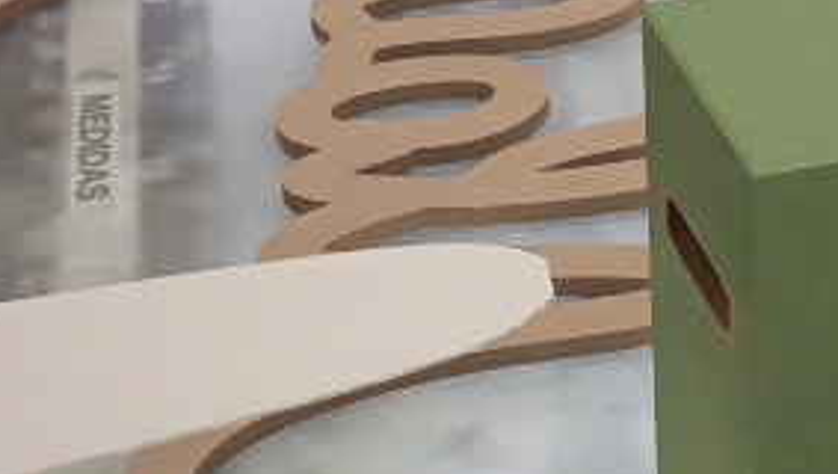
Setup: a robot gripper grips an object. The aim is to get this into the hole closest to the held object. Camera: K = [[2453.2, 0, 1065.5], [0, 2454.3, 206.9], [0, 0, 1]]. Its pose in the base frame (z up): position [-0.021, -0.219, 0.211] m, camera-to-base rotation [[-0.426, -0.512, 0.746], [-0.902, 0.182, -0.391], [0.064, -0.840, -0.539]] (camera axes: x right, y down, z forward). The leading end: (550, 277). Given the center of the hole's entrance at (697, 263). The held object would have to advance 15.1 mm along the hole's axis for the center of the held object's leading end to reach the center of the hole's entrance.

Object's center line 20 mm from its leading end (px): (301, 329)
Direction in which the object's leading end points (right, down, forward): [0.95, -0.20, 0.25]
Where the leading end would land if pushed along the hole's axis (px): (725, 243)
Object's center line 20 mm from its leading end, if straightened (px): (302, 326)
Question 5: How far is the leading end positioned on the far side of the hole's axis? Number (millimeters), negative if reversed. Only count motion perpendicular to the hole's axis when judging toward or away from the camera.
-11
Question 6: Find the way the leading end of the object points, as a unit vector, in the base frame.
[-0.12, -0.99, 0.10]
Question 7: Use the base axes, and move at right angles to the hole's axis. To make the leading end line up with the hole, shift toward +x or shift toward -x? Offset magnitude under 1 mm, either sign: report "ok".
+x
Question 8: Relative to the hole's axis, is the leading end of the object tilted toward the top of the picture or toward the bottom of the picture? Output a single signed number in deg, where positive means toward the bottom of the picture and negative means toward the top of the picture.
-1
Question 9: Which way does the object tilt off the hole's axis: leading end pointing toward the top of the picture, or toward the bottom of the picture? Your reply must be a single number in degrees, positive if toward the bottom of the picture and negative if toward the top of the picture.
-1
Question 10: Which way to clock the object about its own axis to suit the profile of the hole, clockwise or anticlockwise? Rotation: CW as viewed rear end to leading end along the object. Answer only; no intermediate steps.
Anticlockwise
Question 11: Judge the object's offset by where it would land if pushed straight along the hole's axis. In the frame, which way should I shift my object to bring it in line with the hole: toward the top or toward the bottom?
bottom
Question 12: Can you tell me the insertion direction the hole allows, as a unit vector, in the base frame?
[0.00, -1.00, 0.00]
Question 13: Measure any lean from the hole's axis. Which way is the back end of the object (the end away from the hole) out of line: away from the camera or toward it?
Away from the camera
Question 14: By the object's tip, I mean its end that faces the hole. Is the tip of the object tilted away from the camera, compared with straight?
No
